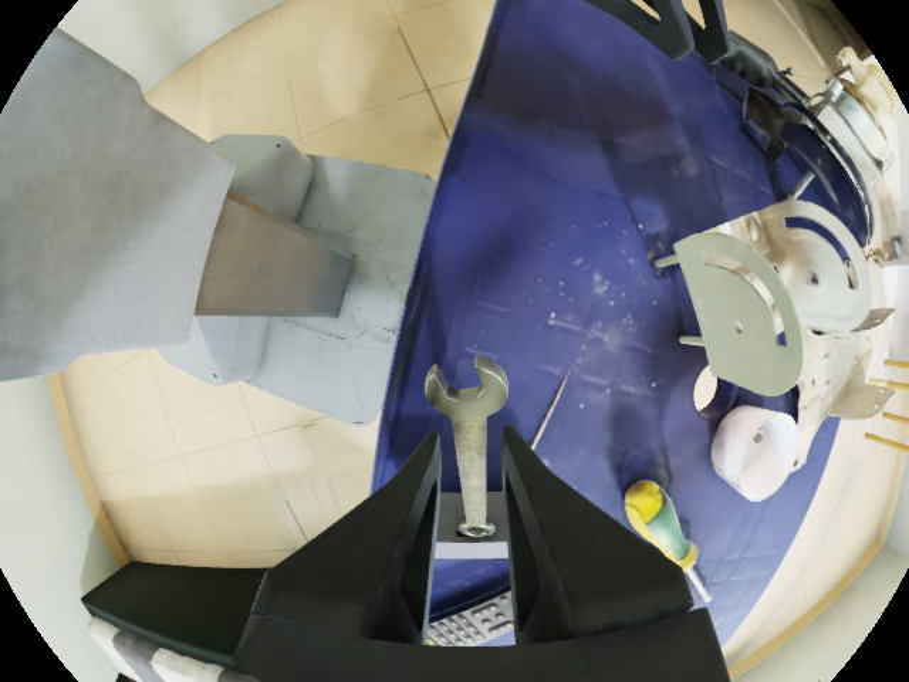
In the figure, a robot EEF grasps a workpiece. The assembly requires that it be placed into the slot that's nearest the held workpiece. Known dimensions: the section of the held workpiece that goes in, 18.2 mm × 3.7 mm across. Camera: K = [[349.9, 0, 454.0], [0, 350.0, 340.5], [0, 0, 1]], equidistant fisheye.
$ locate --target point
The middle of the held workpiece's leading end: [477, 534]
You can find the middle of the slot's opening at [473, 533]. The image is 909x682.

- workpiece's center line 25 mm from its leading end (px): [475, 517]
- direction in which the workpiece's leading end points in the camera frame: [0.08, 0.78, 0.62]
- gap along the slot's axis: 2.4 mm
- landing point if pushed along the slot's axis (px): [477, 536]
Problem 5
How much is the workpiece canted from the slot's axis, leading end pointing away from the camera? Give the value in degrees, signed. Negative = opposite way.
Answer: 10
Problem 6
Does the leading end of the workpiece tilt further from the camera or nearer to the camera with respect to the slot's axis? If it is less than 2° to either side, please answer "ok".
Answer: further
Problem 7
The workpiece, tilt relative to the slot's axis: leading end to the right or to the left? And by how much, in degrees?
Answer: 1° right
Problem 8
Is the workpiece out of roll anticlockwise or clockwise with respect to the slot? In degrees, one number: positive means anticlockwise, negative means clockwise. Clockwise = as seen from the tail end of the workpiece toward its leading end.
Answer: -2
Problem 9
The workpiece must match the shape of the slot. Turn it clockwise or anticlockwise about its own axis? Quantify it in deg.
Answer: 2° anticlockwise
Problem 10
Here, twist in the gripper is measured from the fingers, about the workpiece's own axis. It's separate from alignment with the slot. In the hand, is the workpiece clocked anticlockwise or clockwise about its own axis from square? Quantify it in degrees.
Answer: 3° clockwise
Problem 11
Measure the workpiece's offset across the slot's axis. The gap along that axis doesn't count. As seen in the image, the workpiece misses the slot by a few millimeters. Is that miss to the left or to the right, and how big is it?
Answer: To the right, 1.9 mm
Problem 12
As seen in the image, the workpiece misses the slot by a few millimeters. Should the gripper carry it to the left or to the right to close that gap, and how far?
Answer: To the left, 1.9 mm
